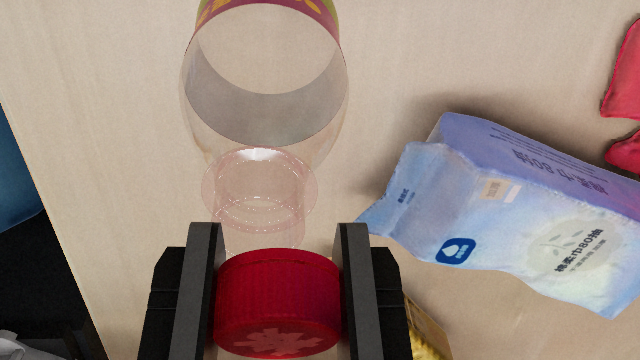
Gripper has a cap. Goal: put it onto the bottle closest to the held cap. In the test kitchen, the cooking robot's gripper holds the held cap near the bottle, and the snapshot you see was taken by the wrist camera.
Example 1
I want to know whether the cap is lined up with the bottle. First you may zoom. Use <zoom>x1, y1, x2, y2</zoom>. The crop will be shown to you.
<zoom>190, 120, 430, 360</zoom>
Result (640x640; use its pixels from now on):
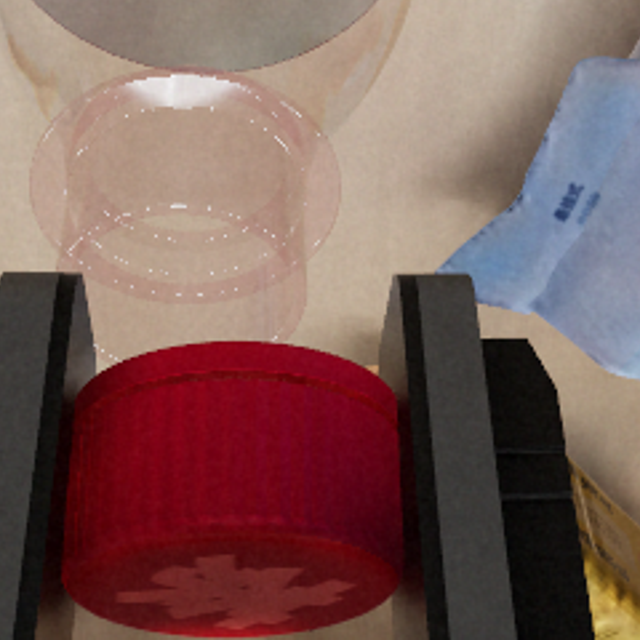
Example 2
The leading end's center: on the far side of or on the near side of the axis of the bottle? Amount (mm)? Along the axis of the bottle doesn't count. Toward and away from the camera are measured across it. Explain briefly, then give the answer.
Leading end at (237, 414), bottle at (181, 297)
Gap along the axis ≈ 14.3 mm
Pushed straight on, it lands at (237, 300)
Its miss has a component of 2.3 px to the far side
Scale that way ≈ 7.1 px/mm
Offset = 2.3 / 7.1 = 0.3 mm
Answer: 0.3 mm to the far side
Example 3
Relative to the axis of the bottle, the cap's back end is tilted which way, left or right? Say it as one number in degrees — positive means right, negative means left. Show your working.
Leading end at (237, 414)
10 mm back along its center line: (235, 521)
If it were straight, that would be at (237, 507)
The difference has a component of 0.6 px left
At about 11.69 px/mm, that's 0.6 / 11.69 = 0.1 mm
Its back end leans asin(0.1 / 10) = 1° that way, so its leading end points right
Answer: -1
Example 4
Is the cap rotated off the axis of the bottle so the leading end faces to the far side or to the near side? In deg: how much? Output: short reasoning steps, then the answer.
If it were straight, the cap would be seen about 51° from end-on
It's seen about 66° from end-on
Its back end leans 66 - 51 = 15° to the far side, so its leading end points to the near side
Answer: 15° to the near side
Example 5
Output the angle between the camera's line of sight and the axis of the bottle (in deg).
46
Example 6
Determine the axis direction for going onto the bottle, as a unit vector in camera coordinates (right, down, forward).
[-0.06, -0.64, 0.76]
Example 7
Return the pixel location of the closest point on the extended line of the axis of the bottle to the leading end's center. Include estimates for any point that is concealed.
(176, 412)
